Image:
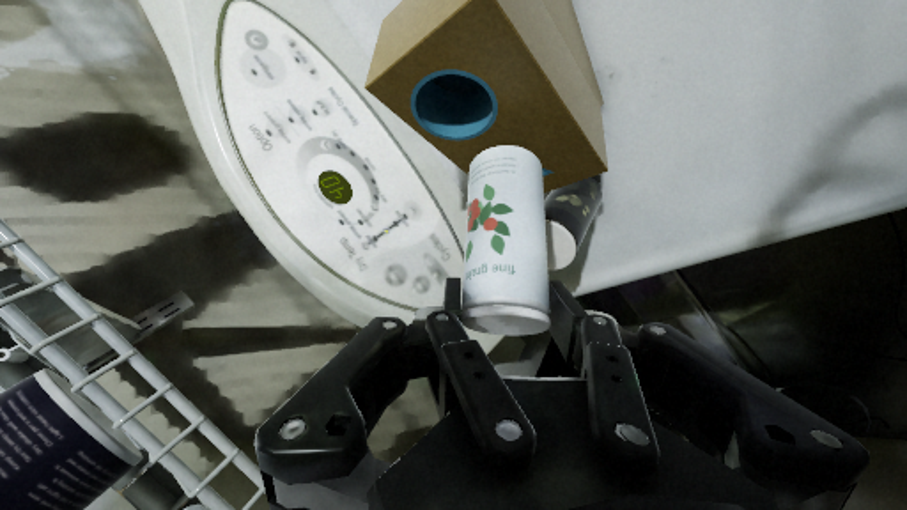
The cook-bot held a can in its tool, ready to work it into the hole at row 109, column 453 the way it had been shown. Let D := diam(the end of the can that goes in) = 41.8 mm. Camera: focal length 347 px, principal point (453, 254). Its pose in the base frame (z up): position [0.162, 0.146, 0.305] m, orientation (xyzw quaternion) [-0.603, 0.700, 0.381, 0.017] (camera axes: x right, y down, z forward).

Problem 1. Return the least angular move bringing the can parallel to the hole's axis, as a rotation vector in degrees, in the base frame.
[0, 0, 0]
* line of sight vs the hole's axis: 43 deg
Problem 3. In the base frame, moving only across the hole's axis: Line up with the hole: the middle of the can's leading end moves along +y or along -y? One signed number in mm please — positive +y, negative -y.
17
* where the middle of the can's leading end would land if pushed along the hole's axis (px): (506, 137)
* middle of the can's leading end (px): (505, 168)
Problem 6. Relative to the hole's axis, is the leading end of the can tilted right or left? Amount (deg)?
0 deg
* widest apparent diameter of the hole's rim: 78 px
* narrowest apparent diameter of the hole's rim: 62 px
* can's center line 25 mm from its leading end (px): (504, 205)
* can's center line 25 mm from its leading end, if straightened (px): (504, 205)
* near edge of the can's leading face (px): (509, 144)
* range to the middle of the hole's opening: 21.0 cm
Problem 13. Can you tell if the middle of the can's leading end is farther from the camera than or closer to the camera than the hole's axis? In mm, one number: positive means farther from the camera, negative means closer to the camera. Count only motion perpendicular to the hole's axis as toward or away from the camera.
20
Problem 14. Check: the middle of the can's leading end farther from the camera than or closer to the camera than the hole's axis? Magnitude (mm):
20 mm farther
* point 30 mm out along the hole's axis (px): (449, 151)
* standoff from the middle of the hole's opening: 23 mm
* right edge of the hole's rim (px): (493, 111)
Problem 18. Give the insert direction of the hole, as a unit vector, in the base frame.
[0.57, 0.17, -0.80]
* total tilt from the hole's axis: 0 deg
